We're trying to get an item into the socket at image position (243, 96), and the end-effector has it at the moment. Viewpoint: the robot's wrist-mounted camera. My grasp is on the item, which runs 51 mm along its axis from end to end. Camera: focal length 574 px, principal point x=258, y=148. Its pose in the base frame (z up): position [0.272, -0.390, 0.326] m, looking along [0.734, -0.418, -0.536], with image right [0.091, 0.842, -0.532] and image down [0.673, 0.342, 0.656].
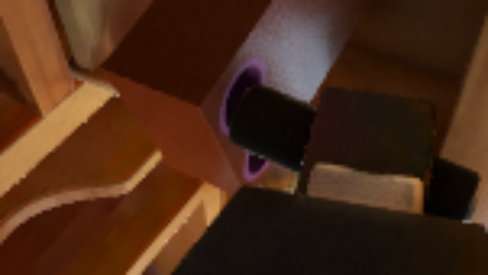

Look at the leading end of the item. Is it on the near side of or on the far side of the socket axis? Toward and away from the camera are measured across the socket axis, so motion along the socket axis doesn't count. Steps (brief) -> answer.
Leading end at x=243, y=112, socket at x=243, y=96
Gap along the axis ≈ 5.6 mm
Pushed straight in, it lands at x=222, y=104
Its miss has a component of 17.4 px to the near side
Scale that way ≈ 2.11 px/mm
Offset = 17.4 / 2.11 = 8.2 mm
So: Near side

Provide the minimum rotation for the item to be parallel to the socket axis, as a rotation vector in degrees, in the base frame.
[3, 0, 4]

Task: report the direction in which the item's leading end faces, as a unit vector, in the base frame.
[-0.08, -1.00, 0.04]

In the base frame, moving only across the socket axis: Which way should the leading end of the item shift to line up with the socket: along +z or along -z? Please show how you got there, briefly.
Move toward the bottom of the picture ≈ -3.3 mm, along [0.64, 0.00, 0.77]
Move to the far side ≈ 8.3 mm, along [0.77, -0.01, -0.64]
z: -3.3 × 0.77 + 8.3 × -0.64 = -7.9 mm
So: -z

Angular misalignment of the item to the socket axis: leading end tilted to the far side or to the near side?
Near side

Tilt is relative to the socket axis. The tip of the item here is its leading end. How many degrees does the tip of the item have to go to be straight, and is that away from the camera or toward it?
5°, away from the camera
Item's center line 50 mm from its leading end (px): x=473, y=203
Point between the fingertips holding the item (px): x=371, y=135
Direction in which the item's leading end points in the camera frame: [-0.87, -0.36, 0.34]
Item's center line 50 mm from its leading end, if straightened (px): x=473, y=201
